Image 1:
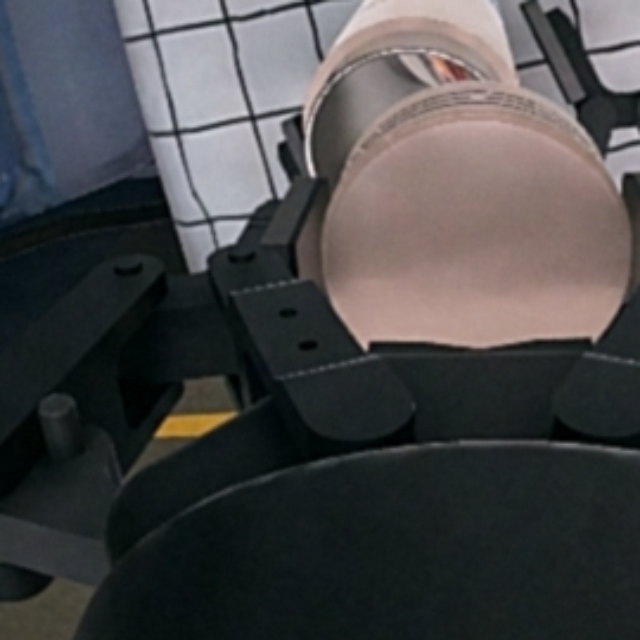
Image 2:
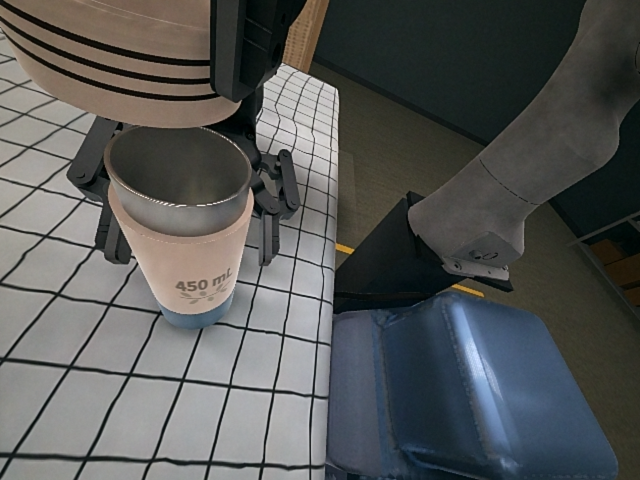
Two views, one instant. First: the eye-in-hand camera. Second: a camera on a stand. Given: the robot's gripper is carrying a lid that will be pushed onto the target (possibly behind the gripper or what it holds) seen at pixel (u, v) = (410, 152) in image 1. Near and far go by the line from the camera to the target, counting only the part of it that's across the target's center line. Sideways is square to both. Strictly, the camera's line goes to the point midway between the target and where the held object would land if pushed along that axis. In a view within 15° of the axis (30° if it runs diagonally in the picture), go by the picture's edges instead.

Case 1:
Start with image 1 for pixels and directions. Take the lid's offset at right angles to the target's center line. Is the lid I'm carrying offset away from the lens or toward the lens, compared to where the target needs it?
It's offset away from the lens.
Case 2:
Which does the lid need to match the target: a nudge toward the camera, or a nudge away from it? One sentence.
It needs a nudge toward the camera.
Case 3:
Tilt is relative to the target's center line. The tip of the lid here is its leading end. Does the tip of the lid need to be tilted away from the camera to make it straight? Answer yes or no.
no
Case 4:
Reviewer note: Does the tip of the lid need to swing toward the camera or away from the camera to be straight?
The tip needs to swing 3° toward the camera.
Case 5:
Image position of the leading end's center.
[475, 215]
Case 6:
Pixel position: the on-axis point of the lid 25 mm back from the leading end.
[476, 259]
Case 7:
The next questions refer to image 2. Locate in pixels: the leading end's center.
[149, 71]
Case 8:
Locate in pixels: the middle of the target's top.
[187, 159]
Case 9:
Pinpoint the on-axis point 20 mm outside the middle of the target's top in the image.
[183, 114]
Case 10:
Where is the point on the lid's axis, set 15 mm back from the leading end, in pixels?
[139, 18]
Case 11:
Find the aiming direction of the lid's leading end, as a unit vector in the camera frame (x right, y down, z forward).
[-0.36, 0.52, 0.78]
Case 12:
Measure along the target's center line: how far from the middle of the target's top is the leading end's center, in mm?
25.9 mm
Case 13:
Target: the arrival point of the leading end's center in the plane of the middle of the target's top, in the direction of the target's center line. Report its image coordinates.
[161, 135]
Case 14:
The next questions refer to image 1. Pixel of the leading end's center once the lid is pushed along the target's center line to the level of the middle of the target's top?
[473, 174]
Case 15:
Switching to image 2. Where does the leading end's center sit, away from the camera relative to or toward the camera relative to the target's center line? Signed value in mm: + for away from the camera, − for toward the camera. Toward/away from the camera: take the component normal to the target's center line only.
14.9
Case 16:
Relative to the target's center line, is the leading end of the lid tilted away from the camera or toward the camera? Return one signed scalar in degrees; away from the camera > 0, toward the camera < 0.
2
